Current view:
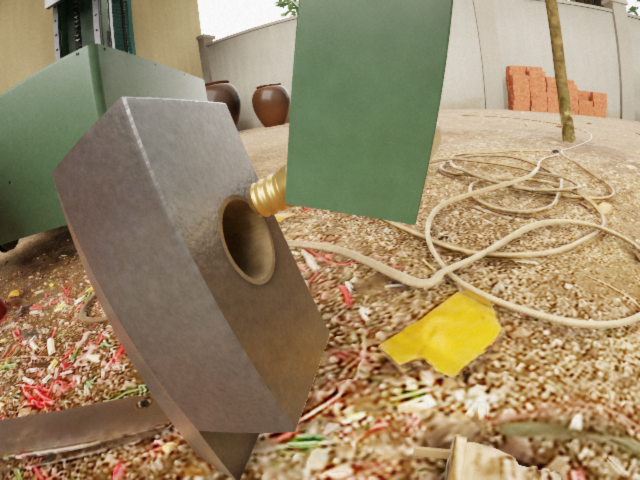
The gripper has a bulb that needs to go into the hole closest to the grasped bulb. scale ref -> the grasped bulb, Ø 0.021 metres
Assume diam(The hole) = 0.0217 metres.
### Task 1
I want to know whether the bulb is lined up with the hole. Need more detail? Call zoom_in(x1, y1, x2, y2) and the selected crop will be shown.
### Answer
zoom_in(90, 0, 460, 370)
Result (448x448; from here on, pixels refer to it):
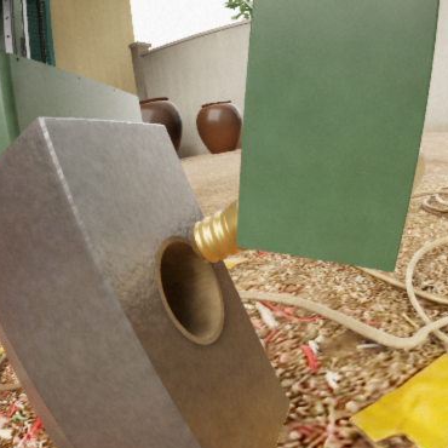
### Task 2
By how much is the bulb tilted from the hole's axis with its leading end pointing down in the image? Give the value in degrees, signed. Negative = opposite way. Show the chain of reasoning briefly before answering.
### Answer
Leading end at (195, 246)
30 mm back along its center line: (331, 188)
If it were straight, that would be at (332, 190)
The difference has a component of 1.9 px up in the image
At about 5.49 px/mm, that's 1.9 / 5.49 = 0.3 mm
Its rear end leans asin(0.3 / 30) = 1° that way, so its leading end points down in the image
=> 1
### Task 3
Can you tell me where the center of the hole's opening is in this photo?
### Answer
(193, 288)
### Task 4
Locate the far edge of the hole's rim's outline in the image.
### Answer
(214, 278)
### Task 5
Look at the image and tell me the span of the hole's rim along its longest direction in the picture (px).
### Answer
102 px
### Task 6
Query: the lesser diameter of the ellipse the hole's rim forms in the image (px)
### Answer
52 px
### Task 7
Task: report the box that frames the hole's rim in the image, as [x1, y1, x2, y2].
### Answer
[160, 241, 220, 338]
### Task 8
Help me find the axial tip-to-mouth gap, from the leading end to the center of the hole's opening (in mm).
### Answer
4.8 mm
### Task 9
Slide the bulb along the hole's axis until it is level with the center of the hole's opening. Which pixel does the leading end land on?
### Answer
(177, 254)
